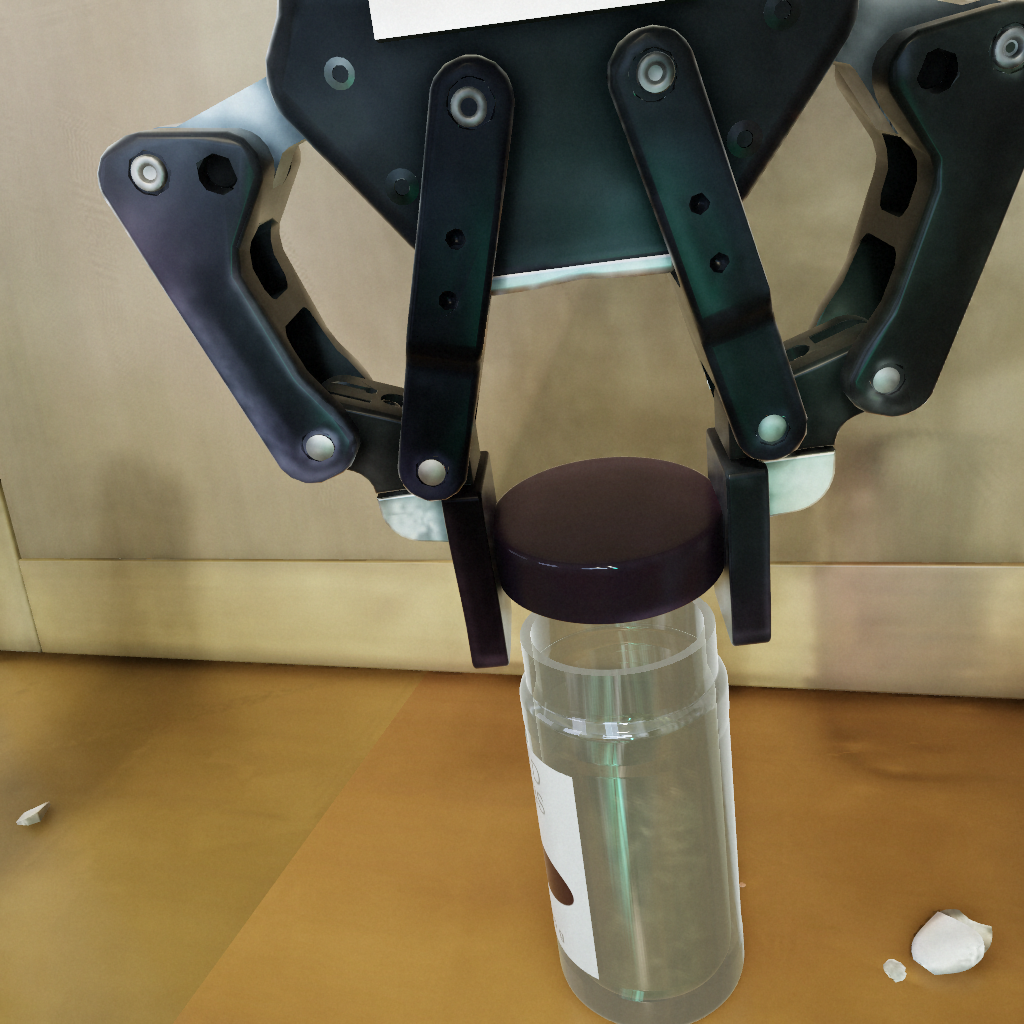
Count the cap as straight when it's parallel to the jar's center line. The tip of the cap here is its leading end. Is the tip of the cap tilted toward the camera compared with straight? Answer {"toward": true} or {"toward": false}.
{"toward": false}
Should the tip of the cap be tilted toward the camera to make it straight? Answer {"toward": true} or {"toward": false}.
{"toward": true}
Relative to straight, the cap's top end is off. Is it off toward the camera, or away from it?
toward
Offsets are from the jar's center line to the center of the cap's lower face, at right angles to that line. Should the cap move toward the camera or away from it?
toward
